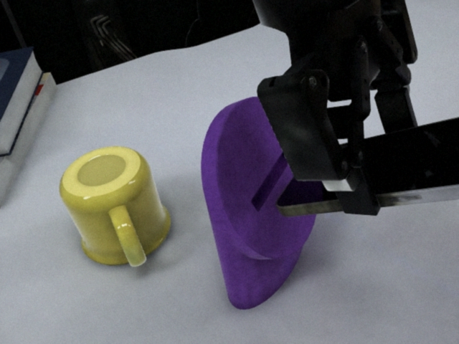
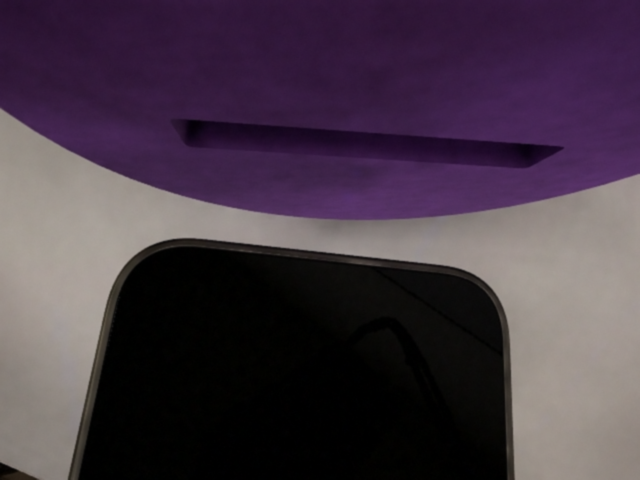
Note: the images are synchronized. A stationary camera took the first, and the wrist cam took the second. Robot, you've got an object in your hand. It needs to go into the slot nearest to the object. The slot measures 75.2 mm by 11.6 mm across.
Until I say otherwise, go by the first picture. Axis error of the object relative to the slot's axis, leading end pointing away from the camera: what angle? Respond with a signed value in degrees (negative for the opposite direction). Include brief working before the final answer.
If it were straight, the object would be seen about 56° from end-on
It's seen about 51° from end-on
Its rear end leans 56 - 51 = 5° nearer to the camera, so its leading end points further from the camera
=> 5

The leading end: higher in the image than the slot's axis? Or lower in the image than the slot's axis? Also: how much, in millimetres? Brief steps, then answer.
Leading end at (294, 182), slot at (274, 176)
Gap along the axis ≈ 21.9 mm
Pushed straight in, it lands at (272, 186)
Its miss has a component of 10.0 px toward the bottom of the picture
Scale that way ≈ 1.24 px/mm
Offset = 10.0 / 1.24 = 8.1 mm
=> 8.1 mm lower

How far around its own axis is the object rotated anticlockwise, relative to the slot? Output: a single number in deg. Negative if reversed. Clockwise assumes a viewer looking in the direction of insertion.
-2

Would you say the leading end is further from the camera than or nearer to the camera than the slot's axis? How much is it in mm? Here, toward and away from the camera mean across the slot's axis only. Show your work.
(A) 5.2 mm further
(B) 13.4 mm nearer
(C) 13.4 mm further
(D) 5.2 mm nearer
The first picture: leading end at (294, 182), slot at (274, 176)
The second picture: leading end at (323, 255), slot at (371, 146)
Let g be the gap along the axis, d the offset away from the first picture's camera, and s the offset downward in the first picture
s ≈ 8.0 mm
In the first picture it looks 14.4 mm out along the axis: 0.8 g + 0.6 d - 0.01 s = 14.4
In the second picture it looks -9.4 mm across the axis (right is positive): 0.67 d - 0.74 s = -9.4
Solving: g = 22.0 mm, d = -5.2 mm
=> D
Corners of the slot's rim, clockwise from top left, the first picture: (288, 143), (294, 154), (258, 212), (250, 201)
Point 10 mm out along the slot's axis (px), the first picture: (283, 174)
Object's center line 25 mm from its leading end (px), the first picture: (320, 178)
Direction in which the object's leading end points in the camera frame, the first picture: [-0.67, 0.15, 0.73]
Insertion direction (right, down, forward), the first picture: [-0.73, 0.16, 0.67]
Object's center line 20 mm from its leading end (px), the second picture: (314, 360)
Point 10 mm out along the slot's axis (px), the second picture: (371, 194)
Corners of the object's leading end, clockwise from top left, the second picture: (159, 232), (478, 268), (454, 273), (174, 243)
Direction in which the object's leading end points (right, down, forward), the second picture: [0.09, -0.97, 0.22]
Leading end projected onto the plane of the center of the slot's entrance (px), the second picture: (326, 152)
